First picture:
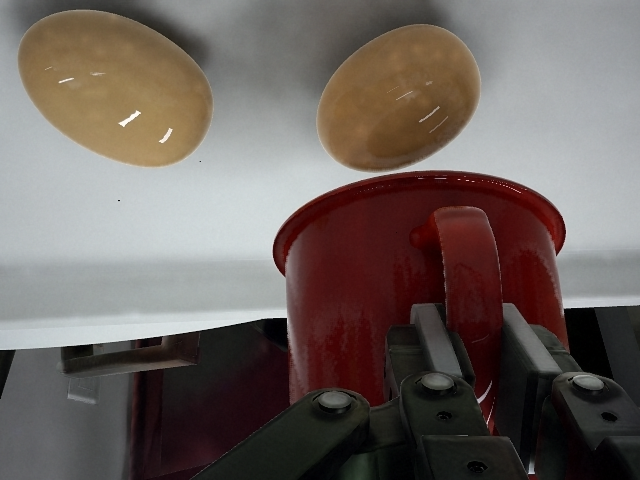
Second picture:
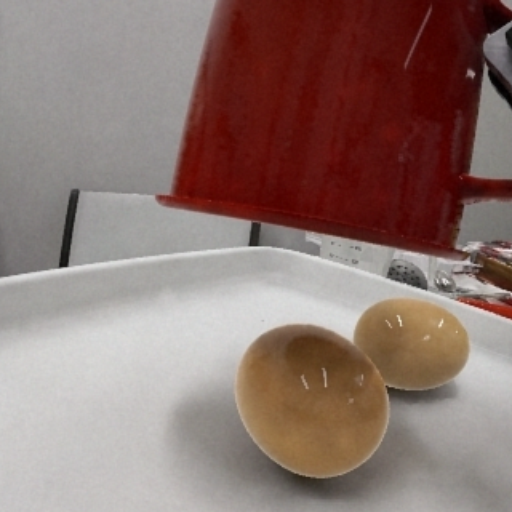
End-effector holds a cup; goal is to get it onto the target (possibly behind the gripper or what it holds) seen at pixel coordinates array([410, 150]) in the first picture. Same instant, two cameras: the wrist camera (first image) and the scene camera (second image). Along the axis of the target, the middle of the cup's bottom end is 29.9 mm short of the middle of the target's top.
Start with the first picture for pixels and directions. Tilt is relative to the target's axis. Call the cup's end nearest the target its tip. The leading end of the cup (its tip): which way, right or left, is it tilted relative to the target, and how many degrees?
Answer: Right, 3°
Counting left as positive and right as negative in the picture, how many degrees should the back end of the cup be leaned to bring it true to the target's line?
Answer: -3°
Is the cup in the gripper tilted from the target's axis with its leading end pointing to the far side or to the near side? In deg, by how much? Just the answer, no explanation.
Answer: 1° to the near side
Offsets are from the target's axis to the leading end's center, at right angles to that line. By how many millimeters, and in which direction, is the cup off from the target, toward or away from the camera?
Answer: 9.3 mm away from the camera
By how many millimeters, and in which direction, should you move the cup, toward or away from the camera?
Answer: 9.3 mm toward the camera
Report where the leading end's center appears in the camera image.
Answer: (414, 243)
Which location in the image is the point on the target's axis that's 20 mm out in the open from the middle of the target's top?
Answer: (418, 201)
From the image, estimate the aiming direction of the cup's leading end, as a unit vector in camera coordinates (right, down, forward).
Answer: [-0.02, -0.89, 0.46]
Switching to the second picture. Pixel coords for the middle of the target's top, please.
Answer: (323, 334)
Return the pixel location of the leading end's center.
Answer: (313, 229)
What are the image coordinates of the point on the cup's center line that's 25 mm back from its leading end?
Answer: (328, 147)
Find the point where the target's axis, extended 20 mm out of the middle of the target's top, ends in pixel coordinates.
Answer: (335, 269)
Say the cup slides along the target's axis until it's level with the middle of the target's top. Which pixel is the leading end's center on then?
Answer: (296, 324)
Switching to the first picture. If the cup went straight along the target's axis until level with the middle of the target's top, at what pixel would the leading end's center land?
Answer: (402, 167)
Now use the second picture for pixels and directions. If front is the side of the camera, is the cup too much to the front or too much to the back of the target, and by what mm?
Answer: Too much to the back, 5.2 mm.
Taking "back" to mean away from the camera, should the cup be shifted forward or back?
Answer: forward
